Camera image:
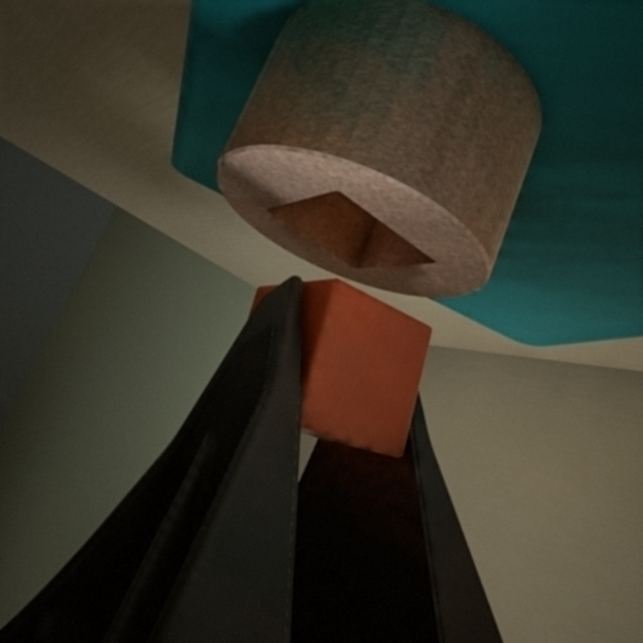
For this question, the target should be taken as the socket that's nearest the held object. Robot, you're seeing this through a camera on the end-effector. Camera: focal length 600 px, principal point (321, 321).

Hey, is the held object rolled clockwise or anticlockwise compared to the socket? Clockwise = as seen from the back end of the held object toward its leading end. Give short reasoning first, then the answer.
Across its leading end, its midline runs from (293, 280) to (388, 327)
Matched to the socket, that would run from (291, 281) to (390, 327)
So it's rolled about 3° clockwise
So: Clockwise
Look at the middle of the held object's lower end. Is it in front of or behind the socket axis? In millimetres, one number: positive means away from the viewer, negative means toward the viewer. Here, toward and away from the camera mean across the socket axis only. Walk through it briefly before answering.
Leading end at (343, 305), socket at (347, 235)
Gap along the axis ≈ 15.5 mm
Pushed straight in, it lands at (367, 245)
Its miss has a component of 2.0 px away from the viewer
Scale that way ≈ 1.54 px/mm
Offset = 2.0 / 1.54 = 1.3 mm
So: 1.3
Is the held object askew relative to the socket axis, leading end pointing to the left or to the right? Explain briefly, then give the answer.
Leading end at (343, 305)
20 mm back along its center line: (320, 390)
If it were straight, that would be at (310, 387)
The difference has a component of 10.1 px to the right
At about 4.56 px/mm, that's 10.1 / 4.56 = 2.2 mm
Its back end leans asin(2.2 / 20) = 6° that way, so its leading end points to the left
So: Left
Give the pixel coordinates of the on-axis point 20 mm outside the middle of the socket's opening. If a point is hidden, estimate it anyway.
(315, 313)
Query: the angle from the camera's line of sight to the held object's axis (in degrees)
76
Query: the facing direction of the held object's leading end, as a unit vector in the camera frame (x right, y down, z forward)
[0.27, -0.94, 0.21]
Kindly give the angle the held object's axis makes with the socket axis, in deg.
6
